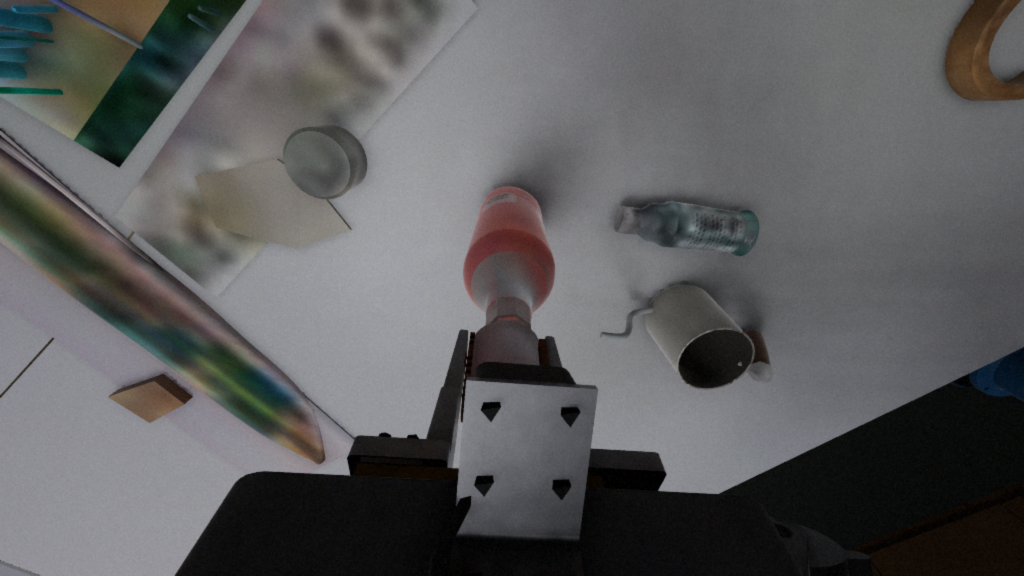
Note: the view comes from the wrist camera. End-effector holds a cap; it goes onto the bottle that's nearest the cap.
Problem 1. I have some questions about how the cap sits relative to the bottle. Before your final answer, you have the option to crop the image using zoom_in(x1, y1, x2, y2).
zoom_in(430, 280, 560, 410)
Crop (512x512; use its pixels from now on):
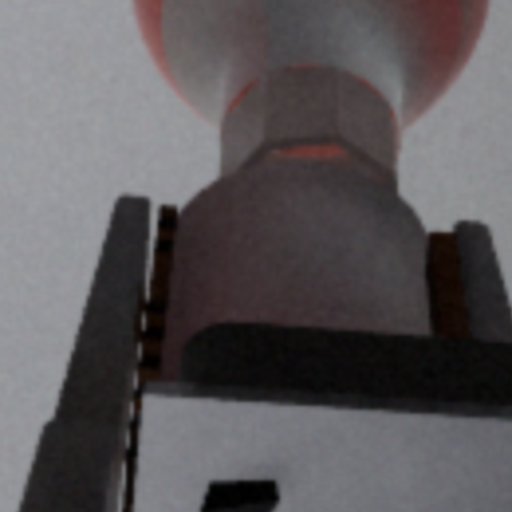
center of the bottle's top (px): [310, 213]
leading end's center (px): [297, 265]
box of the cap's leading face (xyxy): [162, 161, 431, 360]
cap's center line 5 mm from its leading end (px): [297, 296]
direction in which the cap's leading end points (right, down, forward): [-0.01, -0.56, 0.83]
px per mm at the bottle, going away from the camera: 6.6
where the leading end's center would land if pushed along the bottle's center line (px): [297, 195]
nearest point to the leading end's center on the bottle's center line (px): [310, 285]

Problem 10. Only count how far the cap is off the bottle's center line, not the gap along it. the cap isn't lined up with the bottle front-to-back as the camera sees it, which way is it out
forward, toward the camera

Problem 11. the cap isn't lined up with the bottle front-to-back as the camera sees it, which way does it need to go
back, away from the camera

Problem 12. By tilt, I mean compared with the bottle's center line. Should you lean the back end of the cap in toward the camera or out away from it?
toward

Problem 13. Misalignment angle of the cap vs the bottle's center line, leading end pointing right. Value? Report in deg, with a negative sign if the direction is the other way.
0
